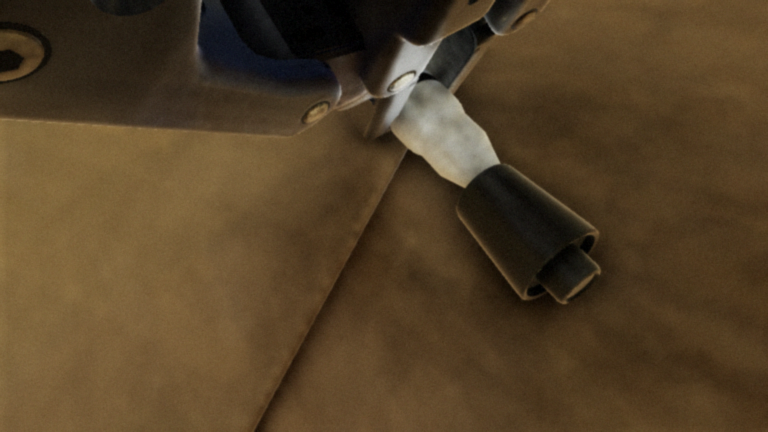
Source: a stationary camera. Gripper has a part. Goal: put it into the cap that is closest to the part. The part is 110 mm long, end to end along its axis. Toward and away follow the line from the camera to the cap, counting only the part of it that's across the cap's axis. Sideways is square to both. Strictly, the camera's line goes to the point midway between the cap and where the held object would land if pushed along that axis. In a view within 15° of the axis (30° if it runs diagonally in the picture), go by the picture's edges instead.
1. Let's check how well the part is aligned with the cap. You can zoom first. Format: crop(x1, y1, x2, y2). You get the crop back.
crop(390, 50, 570, 230)
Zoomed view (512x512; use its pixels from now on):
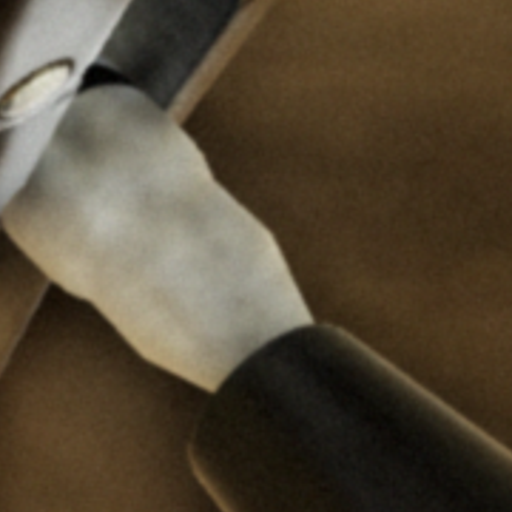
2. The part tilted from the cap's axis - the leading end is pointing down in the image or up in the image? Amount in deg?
Down, 1°
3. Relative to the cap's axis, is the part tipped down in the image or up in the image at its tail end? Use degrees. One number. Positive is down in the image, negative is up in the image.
-1
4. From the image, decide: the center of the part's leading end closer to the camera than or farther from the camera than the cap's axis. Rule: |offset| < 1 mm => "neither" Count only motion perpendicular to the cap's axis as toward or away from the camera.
Farther
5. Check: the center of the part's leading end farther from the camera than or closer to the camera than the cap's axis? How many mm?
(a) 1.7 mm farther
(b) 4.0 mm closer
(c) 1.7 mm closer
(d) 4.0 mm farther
d
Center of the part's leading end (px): (282, 371)
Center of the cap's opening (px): (269, 404)
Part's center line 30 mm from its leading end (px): (71, 161)
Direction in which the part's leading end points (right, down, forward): [0.52, 0.67, -0.53]
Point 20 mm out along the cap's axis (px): (115, 252)
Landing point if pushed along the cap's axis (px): (308, 397)
